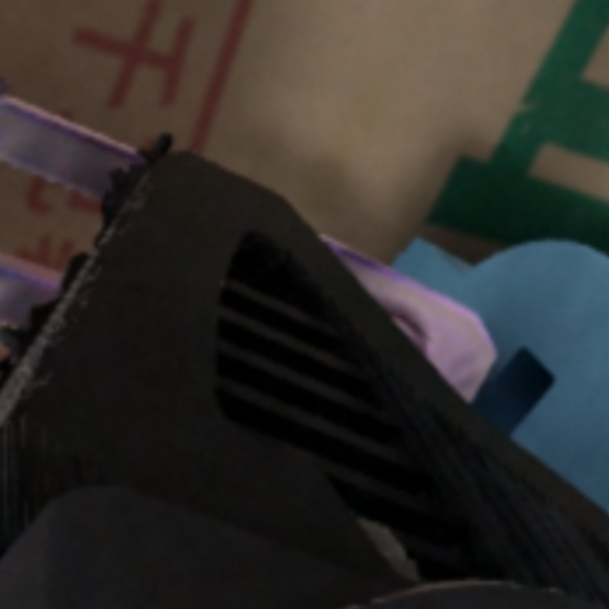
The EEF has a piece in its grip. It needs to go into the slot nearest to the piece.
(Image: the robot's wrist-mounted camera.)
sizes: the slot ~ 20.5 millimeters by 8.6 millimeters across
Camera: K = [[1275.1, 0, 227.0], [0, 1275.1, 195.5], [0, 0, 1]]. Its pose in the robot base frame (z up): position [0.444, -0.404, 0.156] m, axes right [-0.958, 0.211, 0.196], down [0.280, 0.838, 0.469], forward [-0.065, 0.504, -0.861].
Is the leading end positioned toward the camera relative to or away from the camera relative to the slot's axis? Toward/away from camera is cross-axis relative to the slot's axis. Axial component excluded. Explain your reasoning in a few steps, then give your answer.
Leading end at [462, 377], slot at [489, 421]
Gap along the axis ≈ 3.7 mm
Pushed straight in, it lands at [484, 388]
Its miss has a component of 18.6 px away from the camera
Scale that way ≈ 5.21 px/mm
Offset = 18.6 / 5.21 = 3.6 mm
Answer: Away
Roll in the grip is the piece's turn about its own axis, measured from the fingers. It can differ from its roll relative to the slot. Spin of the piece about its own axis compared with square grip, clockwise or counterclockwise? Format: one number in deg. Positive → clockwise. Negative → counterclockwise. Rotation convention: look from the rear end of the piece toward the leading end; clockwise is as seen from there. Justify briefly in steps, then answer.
Across its leading end, its midline runs from [437, 419] to [486, 334]
Square in the fingers, that would run from [430, 409] to [494, 345]
So it's rolled about 20° counterclockwise
Answer: -20
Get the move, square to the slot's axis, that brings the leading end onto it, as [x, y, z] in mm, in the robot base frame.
[1.2, 1.2, 4.6]
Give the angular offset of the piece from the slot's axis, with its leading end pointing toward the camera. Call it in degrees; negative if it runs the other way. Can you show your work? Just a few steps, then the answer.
Leading end at [462, 377]
50 mm back along its center line: [117, 251]
If it were straight, that would be at [116, 213]
The difference has a component of 14.5 px toward the camera
At about 3.31 px/mm, that's 14.5 / 3.31 = 4.4 mm
Its rear end leans asin(4.4 / 50) = 5° that way, so its leading end points away from the camera
Answer: -5
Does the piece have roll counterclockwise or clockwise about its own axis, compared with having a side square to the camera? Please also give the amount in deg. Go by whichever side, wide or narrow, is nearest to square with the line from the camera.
Clockwise, 15 degrees
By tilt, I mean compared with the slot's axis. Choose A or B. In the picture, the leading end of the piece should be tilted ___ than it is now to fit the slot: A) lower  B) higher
A
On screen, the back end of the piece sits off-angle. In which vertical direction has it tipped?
Down
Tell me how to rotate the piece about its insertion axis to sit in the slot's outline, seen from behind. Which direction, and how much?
Clockwise, 11 degrees
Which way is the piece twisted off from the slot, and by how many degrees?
Counterclockwise, 11°
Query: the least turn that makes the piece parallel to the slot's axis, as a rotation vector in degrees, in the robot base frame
[5, 4, -2]
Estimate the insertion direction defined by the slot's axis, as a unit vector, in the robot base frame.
[-0.69, 0.72, 0.00]
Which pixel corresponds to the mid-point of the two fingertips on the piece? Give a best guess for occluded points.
[163, 249]
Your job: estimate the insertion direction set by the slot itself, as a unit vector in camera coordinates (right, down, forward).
[0.82, 0.41, 0.41]
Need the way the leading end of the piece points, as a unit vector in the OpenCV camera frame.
[0.81, 0.33, 0.49]
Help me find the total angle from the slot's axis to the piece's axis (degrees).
6 degrees
